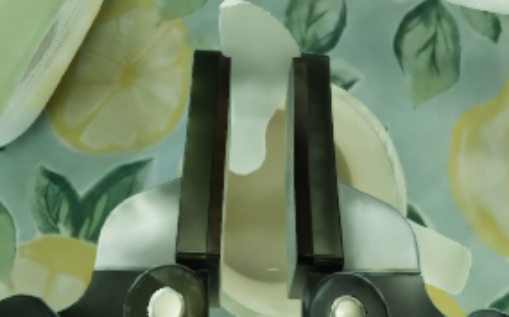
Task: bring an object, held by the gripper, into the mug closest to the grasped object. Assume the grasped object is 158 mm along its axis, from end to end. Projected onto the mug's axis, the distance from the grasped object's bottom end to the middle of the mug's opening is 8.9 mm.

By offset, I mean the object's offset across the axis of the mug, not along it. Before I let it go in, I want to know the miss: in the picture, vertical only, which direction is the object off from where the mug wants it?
Up

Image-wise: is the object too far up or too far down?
Too far up

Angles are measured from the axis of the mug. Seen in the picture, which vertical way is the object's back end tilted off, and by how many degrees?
Up, 7.8°

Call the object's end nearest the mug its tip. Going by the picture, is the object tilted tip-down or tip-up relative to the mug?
tip-down

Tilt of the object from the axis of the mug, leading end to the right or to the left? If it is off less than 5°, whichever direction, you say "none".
none
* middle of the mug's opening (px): (292, 194)
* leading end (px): (242, 171)
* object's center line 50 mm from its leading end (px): (245, 142)
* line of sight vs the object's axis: 8.6°
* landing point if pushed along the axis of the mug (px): (241, 171)
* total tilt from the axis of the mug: 7.8°
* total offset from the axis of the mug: 19.4 mm
